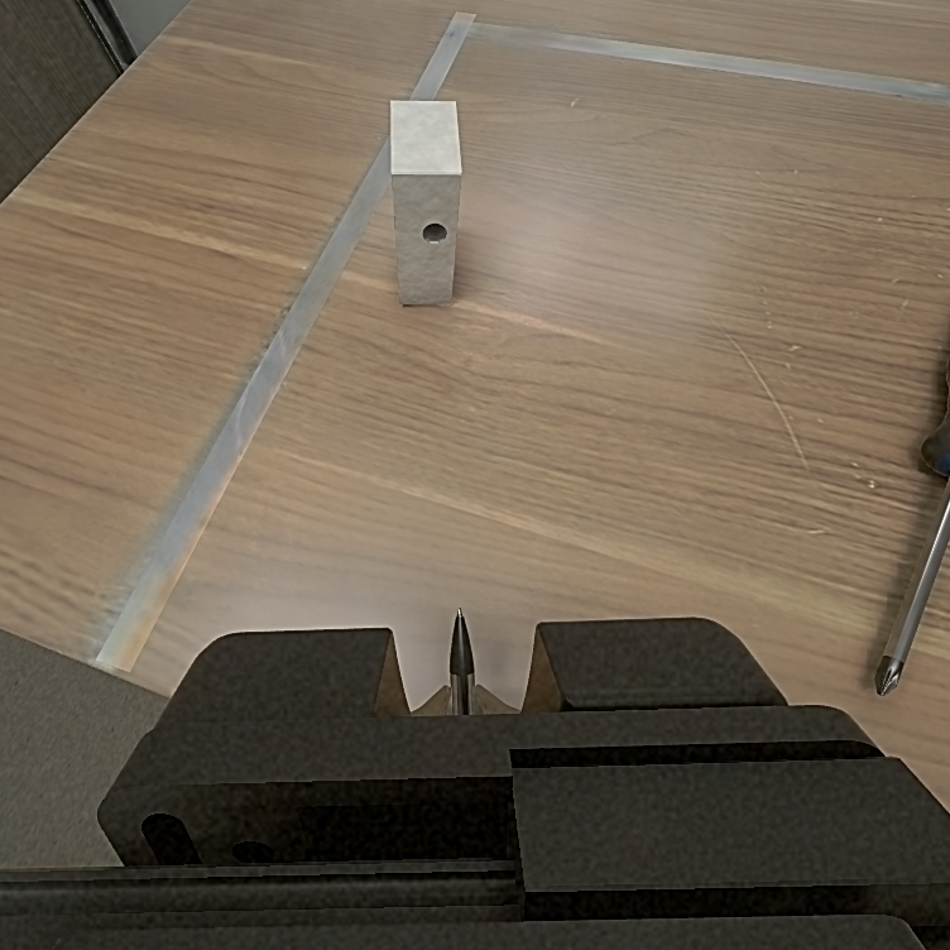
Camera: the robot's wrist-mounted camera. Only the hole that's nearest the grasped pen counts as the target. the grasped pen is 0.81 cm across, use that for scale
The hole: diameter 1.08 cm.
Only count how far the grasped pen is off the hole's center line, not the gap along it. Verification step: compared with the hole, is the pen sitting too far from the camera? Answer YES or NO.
YES

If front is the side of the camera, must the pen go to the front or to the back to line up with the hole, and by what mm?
To the front, 3 mm.

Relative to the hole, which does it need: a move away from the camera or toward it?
toward

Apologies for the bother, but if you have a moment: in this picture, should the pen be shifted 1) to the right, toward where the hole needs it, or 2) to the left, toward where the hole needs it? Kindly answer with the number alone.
2

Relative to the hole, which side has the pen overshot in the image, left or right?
Right

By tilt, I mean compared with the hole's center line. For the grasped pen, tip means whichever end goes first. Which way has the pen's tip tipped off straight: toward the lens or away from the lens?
Toward the lens, by 16.2°.

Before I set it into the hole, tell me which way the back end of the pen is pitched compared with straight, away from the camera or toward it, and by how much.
Away from the camera by 16.2°

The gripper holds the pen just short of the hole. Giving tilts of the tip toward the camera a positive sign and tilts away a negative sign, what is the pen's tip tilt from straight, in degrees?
+16.2°
